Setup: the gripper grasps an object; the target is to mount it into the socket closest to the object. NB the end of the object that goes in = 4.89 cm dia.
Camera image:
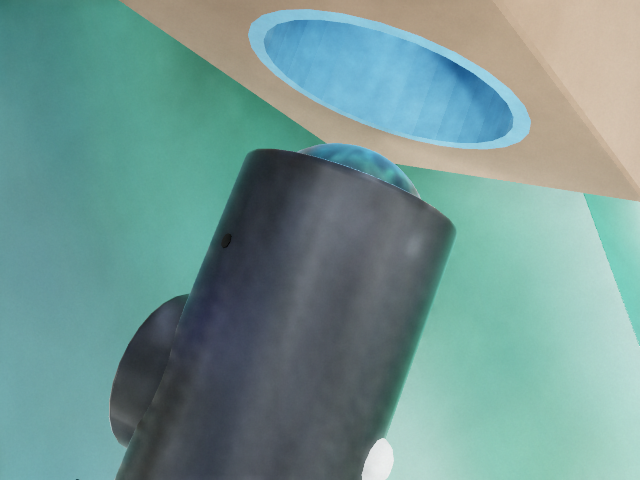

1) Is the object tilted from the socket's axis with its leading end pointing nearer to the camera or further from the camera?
further
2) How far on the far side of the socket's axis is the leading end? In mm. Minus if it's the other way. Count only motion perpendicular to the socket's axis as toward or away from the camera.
11.0
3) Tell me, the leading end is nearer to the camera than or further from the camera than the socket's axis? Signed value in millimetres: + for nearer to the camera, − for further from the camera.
-11.0
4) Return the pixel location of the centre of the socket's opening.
(385, 88)
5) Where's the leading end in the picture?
(367, 152)
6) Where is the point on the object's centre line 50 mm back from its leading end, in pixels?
(285, 367)
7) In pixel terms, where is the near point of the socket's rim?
(403, 38)
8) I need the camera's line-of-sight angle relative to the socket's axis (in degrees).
71 deg
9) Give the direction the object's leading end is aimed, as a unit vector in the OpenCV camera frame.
[0.35, -0.93, 0.13]
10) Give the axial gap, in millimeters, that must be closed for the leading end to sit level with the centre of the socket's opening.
11.4 mm
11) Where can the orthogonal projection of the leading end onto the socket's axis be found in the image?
(367, 139)
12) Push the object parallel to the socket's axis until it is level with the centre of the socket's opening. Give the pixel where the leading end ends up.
(384, 106)
